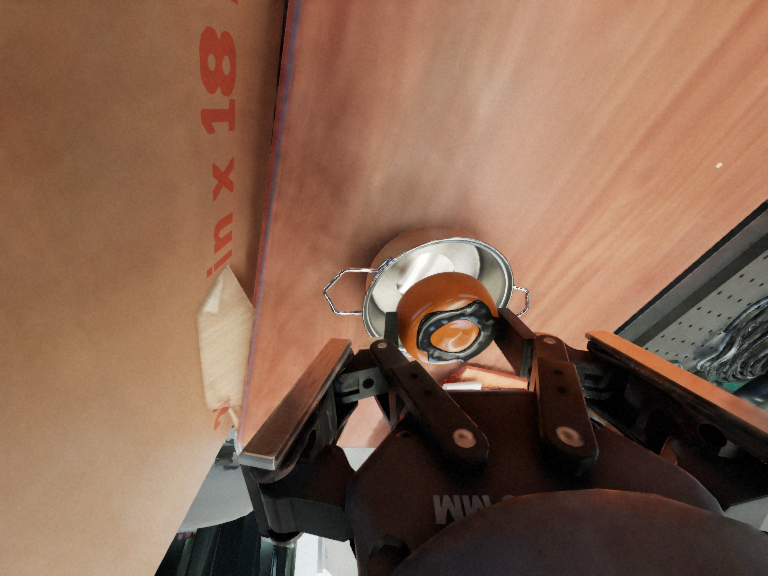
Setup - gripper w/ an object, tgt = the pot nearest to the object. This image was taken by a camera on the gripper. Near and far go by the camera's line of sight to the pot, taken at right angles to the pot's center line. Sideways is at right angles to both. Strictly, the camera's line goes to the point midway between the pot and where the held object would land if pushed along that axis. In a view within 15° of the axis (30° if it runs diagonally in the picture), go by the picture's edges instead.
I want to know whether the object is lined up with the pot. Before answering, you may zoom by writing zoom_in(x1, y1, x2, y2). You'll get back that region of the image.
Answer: zoom_in(310, 150, 580, 420)
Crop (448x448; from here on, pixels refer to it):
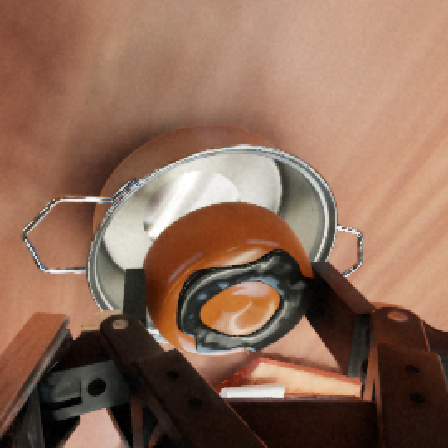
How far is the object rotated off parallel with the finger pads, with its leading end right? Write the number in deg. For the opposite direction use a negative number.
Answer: -9
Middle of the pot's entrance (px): (213,261)
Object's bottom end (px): (214,261)
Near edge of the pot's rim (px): (169,166)
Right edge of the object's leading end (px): (284,230)
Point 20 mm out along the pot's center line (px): (231,298)
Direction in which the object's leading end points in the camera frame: [-0.15, -0.60, 0.79]
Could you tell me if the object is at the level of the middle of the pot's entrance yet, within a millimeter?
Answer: Yes
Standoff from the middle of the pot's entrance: 0.3 mm
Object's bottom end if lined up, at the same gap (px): (213,262)
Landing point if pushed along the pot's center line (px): (214,260)
